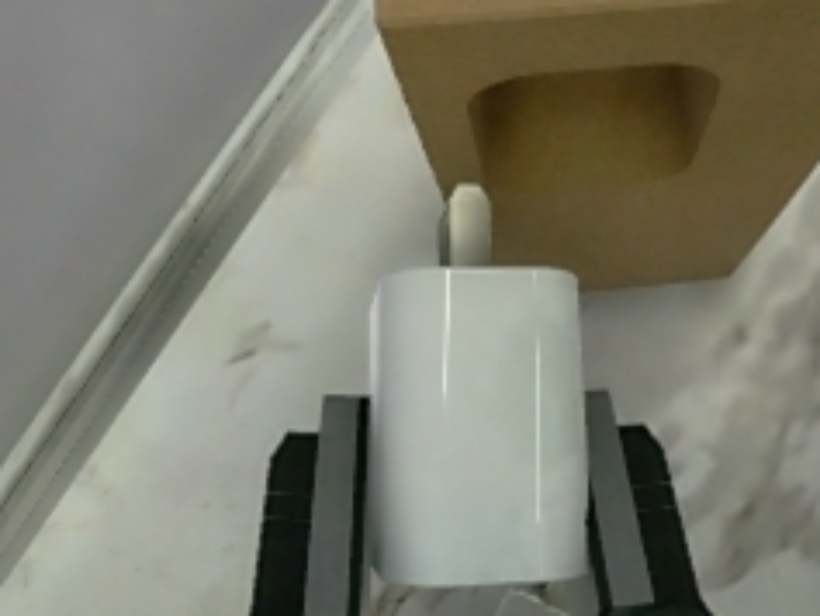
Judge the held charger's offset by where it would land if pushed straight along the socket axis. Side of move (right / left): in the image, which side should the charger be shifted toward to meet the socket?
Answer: Right

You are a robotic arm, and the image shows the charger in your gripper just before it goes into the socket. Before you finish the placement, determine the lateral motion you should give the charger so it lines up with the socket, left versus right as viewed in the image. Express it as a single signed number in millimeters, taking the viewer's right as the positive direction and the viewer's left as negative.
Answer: +19.0 mm

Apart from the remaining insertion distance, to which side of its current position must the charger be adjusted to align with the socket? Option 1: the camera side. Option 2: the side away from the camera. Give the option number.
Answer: 1

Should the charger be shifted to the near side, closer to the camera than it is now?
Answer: Yes
